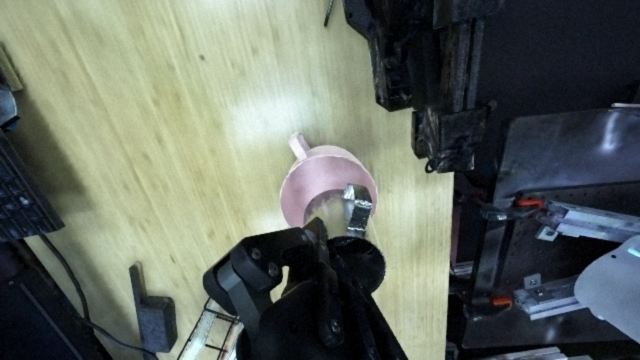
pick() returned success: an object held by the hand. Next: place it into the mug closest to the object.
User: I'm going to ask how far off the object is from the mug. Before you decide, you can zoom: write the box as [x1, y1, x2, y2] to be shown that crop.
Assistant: [240, 110, 440, 310]
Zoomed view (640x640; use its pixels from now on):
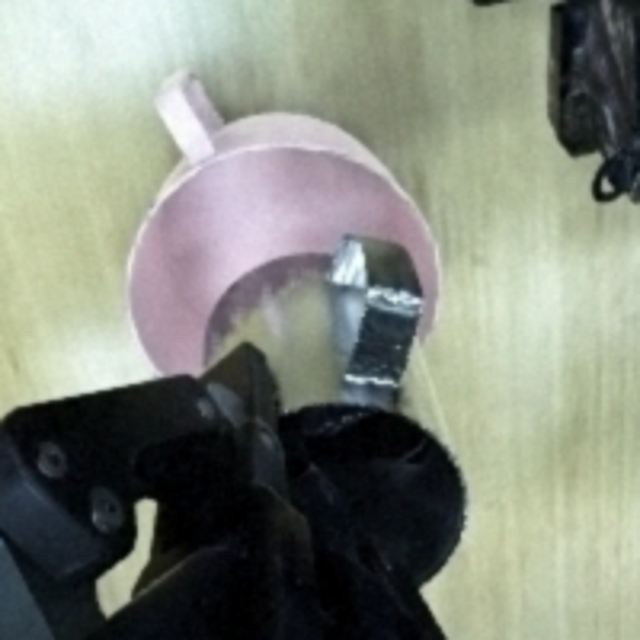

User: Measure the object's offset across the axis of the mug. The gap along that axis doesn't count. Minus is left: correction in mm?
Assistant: -7.0 mm

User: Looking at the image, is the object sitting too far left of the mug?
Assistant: No

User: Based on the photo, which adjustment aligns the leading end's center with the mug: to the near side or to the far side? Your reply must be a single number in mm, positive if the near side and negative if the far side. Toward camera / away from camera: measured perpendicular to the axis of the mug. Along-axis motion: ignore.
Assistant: +6.7

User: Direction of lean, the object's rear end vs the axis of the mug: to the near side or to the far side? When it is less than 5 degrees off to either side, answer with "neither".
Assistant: neither

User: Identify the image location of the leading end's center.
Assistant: (308, 347)

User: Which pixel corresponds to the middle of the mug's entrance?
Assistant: (283, 297)

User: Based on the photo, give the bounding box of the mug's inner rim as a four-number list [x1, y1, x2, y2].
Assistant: [130, 147, 435, 425]

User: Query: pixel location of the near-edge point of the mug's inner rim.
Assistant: (263, 148)

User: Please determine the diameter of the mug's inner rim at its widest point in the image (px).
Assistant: 306 px

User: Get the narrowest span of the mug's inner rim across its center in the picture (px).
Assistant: 275 px

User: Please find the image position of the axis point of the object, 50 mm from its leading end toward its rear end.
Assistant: (321, 432)

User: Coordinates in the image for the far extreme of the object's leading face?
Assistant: (319, 433)

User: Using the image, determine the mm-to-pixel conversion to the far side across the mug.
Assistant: 2.3

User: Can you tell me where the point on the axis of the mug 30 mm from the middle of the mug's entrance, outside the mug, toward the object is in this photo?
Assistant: (287, 334)

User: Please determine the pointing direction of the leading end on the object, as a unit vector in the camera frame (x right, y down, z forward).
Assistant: [-0.01, -0.34, 0.94]

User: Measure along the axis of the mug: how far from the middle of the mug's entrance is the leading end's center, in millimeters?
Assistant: Hard to tell from this far: about 13 to 43 mm. A closer look would settle it.

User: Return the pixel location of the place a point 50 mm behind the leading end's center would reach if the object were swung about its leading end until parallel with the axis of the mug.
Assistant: (321, 433)

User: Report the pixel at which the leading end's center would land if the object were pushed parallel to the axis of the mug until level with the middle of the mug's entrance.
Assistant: (302, 310)
